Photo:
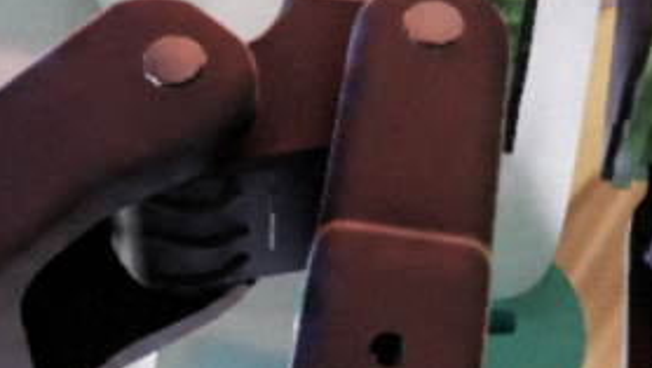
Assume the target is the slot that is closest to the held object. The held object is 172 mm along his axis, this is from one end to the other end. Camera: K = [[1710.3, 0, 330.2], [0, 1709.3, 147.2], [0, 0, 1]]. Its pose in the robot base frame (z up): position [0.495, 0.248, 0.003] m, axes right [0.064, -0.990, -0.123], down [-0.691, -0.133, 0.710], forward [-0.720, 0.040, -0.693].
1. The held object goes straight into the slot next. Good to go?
Not yet. Swing the held object's tail end 4.7 degrees away from the viewer, pivoting on its leading end. Shift the held object 5.0 mm to the left and 4.1 mm toward the viewer. Then push it straight in.
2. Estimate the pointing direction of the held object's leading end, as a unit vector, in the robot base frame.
[-1.00, -0.01, -0.08]
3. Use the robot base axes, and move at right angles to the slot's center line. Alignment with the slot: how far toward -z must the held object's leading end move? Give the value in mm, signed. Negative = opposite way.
-3.7
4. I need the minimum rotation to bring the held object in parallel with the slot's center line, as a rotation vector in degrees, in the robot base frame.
[0, 5, 0]
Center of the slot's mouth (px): (442, 317)
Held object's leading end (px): (484, 296)
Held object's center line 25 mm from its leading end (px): (509, 180)
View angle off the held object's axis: 35.2 degrees
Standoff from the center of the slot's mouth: 1.1 mm
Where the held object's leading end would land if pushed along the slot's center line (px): (483, 301)
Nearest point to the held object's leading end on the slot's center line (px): (443, 312)
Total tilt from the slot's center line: 4.7 degrees
